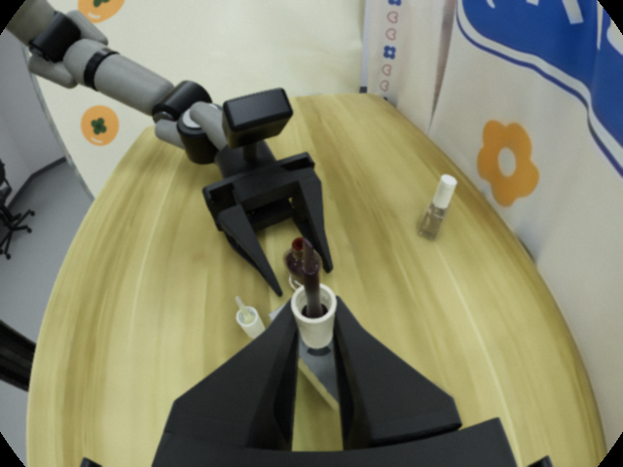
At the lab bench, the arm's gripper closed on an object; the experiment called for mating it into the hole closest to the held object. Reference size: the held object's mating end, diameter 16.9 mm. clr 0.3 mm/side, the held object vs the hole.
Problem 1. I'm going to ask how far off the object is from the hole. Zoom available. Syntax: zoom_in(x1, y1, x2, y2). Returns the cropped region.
zoom_in(250, 270, 350, 370)
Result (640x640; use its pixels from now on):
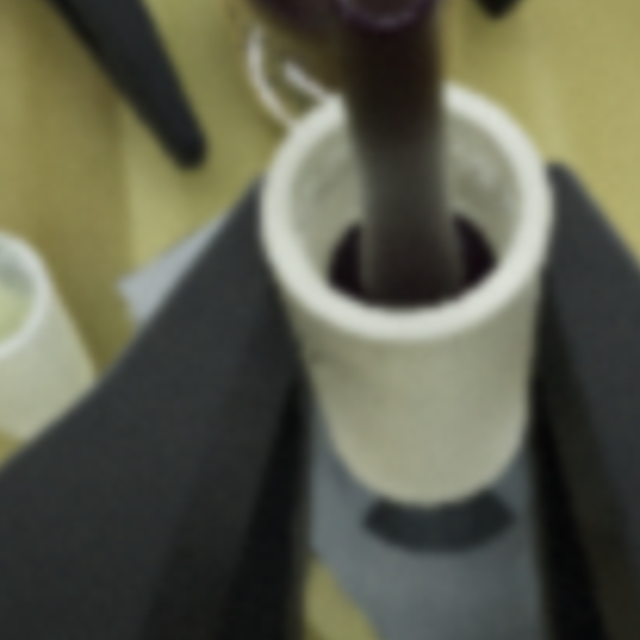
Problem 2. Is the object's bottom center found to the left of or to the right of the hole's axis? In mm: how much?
1 mm left
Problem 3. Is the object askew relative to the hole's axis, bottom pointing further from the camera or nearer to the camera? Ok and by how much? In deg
1° further
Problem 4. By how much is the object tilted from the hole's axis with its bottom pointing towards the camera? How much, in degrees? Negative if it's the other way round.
-1
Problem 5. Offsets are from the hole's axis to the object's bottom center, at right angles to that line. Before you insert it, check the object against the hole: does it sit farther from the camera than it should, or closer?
Farther
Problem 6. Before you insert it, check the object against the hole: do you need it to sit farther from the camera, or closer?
Closer
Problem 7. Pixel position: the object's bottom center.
(427, 411)
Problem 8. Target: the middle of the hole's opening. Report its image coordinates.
(437, 454)
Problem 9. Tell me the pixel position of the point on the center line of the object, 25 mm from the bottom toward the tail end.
(415, 301)
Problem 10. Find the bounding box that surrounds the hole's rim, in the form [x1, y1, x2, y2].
[333, 358, 541, 553]
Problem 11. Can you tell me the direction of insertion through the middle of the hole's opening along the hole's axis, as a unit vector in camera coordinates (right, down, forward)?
[0.03, 0.66, 0.75]
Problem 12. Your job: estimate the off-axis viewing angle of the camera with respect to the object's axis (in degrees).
17
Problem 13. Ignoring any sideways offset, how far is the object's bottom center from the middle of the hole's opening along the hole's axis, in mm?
6 mm
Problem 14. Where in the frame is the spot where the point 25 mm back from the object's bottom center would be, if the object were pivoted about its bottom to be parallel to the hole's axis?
(422, 291)
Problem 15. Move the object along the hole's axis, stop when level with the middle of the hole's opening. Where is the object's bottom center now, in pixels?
(428, 434)
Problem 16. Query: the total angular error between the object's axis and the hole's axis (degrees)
2
